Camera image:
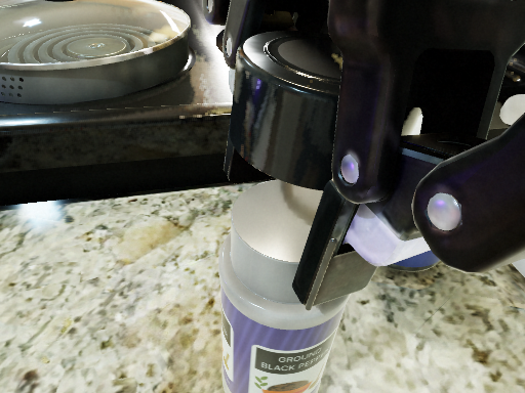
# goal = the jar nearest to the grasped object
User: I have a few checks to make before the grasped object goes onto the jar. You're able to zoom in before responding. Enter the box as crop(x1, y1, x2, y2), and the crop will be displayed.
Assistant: crop(180, 20, 480, 320)
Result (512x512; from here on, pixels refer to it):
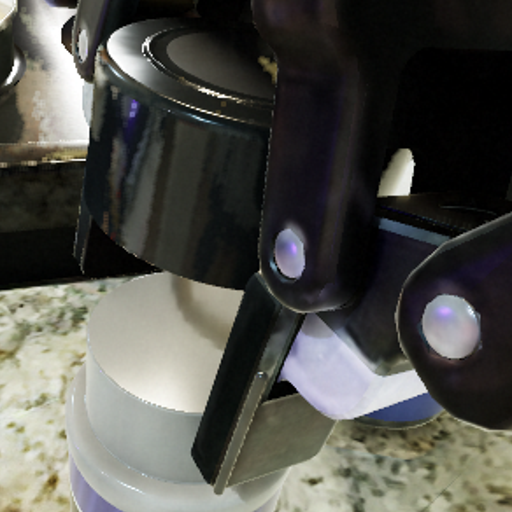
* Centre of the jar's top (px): (193, 333)
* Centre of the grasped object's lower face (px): (228, 203)
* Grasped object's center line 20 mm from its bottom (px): (260, 76)
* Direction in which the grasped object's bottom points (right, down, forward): [-0.13, 0.77, 0.62]
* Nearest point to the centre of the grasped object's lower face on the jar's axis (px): (212, 203)
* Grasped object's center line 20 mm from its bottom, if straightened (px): (249, 75)
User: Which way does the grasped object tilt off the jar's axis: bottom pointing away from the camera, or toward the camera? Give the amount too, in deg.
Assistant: Toward, 0.9°
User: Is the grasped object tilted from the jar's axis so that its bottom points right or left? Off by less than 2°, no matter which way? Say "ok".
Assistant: Left
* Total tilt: 4.2°
